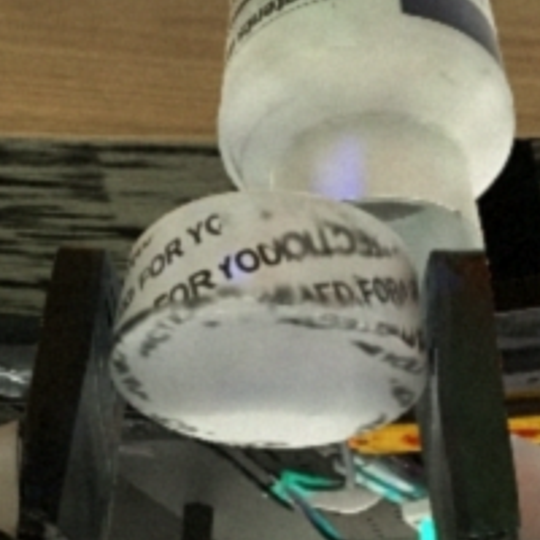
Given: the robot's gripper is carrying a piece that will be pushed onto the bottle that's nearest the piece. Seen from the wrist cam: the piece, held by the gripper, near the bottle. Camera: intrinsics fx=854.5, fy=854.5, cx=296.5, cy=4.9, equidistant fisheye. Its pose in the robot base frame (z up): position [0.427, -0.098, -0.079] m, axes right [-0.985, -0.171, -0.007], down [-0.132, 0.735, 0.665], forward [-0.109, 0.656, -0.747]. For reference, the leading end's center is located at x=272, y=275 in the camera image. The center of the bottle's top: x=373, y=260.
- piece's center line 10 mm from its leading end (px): x=269, y=338
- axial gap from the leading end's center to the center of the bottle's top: 3.7 mm
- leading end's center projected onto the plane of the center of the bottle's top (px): x=273, y=252
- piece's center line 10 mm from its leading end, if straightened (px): x=270, y=341
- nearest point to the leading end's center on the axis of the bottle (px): x=375, y=283

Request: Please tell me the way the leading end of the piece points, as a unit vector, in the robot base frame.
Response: [-0.03, 0.09, -1.00]

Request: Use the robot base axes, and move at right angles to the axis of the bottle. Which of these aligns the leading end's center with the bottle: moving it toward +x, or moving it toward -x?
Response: -x

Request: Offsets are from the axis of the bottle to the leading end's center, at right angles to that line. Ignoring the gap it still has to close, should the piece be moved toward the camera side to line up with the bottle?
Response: No

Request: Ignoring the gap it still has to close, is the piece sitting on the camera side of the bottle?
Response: Yes

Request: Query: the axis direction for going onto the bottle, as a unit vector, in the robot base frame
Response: [0.00, 0.00, -1.00]

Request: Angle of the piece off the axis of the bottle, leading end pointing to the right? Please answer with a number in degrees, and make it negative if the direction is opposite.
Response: 1

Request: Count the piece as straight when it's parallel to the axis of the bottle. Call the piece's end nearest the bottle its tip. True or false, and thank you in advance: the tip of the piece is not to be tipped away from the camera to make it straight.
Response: True

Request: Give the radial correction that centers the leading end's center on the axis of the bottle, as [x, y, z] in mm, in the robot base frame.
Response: [-14.1, -0.2, 0.0]
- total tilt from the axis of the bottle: 5 degrees
